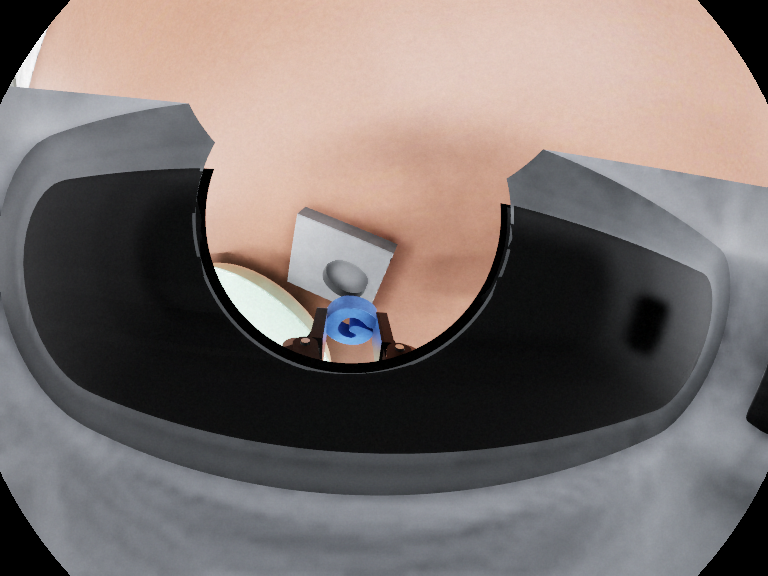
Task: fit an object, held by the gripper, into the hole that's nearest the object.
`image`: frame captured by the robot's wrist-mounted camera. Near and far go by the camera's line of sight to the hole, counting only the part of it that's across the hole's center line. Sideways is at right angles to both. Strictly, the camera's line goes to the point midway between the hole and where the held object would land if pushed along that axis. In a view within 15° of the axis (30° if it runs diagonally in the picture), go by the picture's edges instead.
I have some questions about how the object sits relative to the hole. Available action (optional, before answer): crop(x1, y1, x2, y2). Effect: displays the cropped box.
crop(290, 230, 450, 390)
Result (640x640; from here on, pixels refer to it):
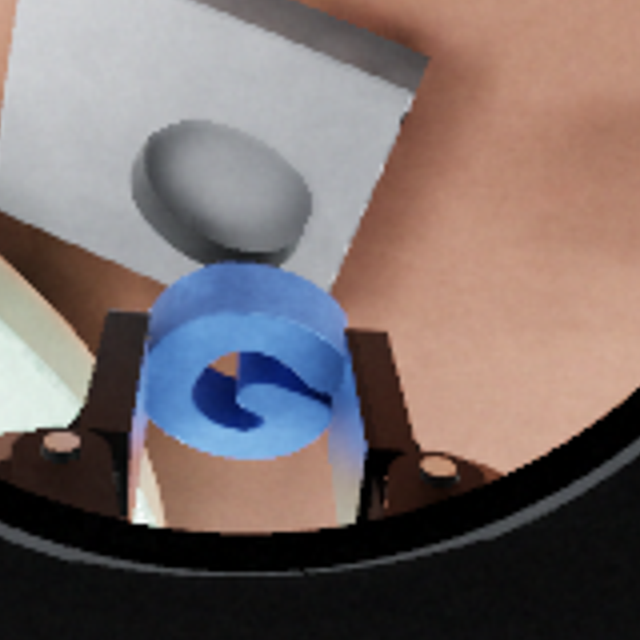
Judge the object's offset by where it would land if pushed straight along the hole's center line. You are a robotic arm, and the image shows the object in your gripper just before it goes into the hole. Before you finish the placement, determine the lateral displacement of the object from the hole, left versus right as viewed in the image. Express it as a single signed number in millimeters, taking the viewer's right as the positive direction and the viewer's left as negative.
+14.8 mm
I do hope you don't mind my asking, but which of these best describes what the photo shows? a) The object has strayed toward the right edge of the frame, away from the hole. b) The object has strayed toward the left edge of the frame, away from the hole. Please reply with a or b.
a
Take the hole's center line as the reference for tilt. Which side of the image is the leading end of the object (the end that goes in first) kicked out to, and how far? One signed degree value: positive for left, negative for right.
16°
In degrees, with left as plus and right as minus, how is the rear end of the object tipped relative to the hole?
-16°
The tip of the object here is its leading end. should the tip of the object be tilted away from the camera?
no
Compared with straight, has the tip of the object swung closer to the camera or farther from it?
farther
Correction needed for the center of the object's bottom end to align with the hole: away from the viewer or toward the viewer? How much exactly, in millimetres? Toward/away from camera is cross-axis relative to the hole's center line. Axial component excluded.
away, 8.4 mm
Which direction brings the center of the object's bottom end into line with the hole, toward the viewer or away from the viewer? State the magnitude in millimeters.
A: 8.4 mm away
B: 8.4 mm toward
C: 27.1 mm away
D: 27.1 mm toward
A
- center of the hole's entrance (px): (219, 198)
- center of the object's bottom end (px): (244, 335)
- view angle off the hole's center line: 43 degrees
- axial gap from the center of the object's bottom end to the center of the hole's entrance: 34.7 mm
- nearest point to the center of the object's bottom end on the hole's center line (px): (147, 322)
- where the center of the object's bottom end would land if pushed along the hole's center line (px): (307, 206)
